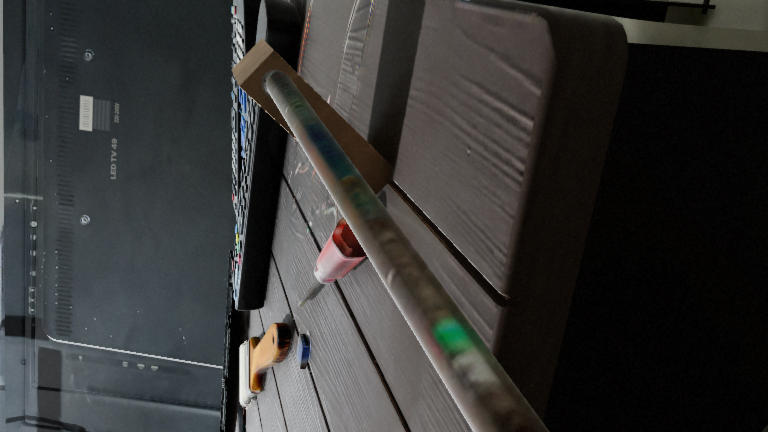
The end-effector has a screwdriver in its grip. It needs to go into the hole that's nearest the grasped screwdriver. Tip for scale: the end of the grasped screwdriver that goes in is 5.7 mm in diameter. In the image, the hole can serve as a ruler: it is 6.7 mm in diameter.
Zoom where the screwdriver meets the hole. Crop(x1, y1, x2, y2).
crop(180, 0, 320, 140)
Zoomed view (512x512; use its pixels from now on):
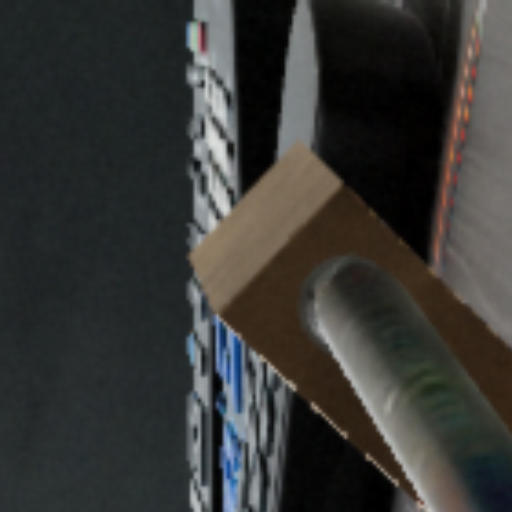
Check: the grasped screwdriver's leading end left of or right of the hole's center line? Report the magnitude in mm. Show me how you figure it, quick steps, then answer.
Leading end at [335, 269], hole at [349, 306]
Gap along the axis ≈ 35.0 mm
Pushed straight in, it lands at [282, 201]
Its miss has a component of 61.2 px left
Scale that way ≈ 13.28 px/mm
Offset = 61.2 / 13.28 = 4.6 mm
=> left, 4.6 mm
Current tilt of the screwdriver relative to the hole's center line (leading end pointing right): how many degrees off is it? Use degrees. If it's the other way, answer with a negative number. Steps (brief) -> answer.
Leading end at [335, 269]
30 mm back along its center line: [429, 412]
If it were straight, that would be at [398, 351]
The difference has a component of 29.7 px right
At about 18.65 px/mm, that's 29.7 / 18.65 = 1.6 mm
Its rear end leans asin(1.6 / 30) = 3° that way, so its leading end points left
=> -3
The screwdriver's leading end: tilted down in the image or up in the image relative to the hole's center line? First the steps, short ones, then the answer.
Leading end at [335, 269]
30 mm back along its center line: [429, 412]
If it were straight, that would be at [398, 351]
The difference has a component of 63.6 px down in the image
At about 18.58 px/mm, that's 63.6 / 18.58 = 3.4 mm
Its rear end leans asin(3.4 / 30) = 7° that way, so its leading end points up in the image
=> up
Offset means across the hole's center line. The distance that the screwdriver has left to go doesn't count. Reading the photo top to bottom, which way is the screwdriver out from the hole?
Toward the top
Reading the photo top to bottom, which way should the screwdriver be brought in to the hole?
Toward the bottom
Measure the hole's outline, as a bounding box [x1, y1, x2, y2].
[305, 262, 393, 350]
